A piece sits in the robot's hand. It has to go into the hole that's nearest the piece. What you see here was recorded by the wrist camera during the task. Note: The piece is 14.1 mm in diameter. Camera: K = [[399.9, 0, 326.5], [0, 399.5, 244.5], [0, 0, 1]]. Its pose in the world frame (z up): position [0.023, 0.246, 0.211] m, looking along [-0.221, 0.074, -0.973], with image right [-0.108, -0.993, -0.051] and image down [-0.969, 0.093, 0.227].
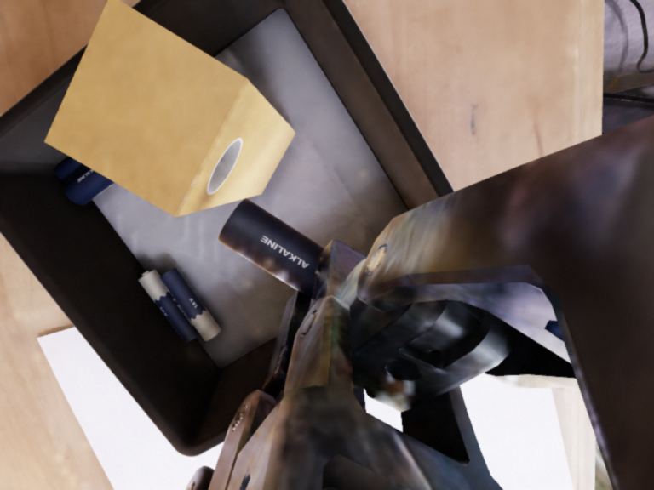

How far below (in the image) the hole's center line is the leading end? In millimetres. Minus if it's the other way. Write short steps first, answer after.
Leading end at (231,218), hole at (225,166)
Gap along the axis ≈ 9.1 mm
Pushed straight in, it lands at (202,201)
Its miss has a component of 42.0 px toward the bottom of the picture
Scale that way ≈ 3.63 px/mm
Offset = 42.0 / 3.63 = 11.6 mm
So: 11.6
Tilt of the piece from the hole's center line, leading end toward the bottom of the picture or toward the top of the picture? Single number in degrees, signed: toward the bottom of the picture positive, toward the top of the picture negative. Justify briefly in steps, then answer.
Leading end at (231,218)
20 mm back along its center line: (293,257)
If it were straight, that would be at (294,255)
The difference has a component of 2.9 px toward the bottom of the picture
At about 3.59 px/mm, that's 2.9 / 3.59 = 0.8 mm
Its rear end leans asin(0.8 / 20) = 2° that way, so its leading end points toward the top of the picture
So: -2
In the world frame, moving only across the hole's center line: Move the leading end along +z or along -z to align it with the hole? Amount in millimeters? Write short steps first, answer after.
Move toward the bottom of the picture ≈ -11.6 mm, along [-0.78, 0.58, 0.23]
Move to the far side ≈ 2.3 mm, along [-0.19, 0.14, -0.97]
z: -11.6 × 0.23 + 2.3 × -0.97 = -4.9 mm
So: 4.9 mm -z
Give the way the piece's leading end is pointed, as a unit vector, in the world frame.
[0.64, 0.77, 0.03]
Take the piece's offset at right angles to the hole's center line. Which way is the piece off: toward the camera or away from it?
Toward the camera, 2.3 mm.
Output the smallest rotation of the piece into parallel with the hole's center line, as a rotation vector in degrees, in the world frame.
[-1, 1, 3]
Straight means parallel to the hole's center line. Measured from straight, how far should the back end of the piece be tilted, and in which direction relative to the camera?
2°, toward the camera
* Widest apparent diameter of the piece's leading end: 51 px
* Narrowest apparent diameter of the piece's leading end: 6 px
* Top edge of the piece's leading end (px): (245,197)
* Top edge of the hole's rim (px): (240,141)
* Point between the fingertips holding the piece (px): (341,288)
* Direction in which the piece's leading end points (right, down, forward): [-0.84, -0.54, -0.11]
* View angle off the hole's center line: 77°
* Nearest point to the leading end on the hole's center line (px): (253,183)
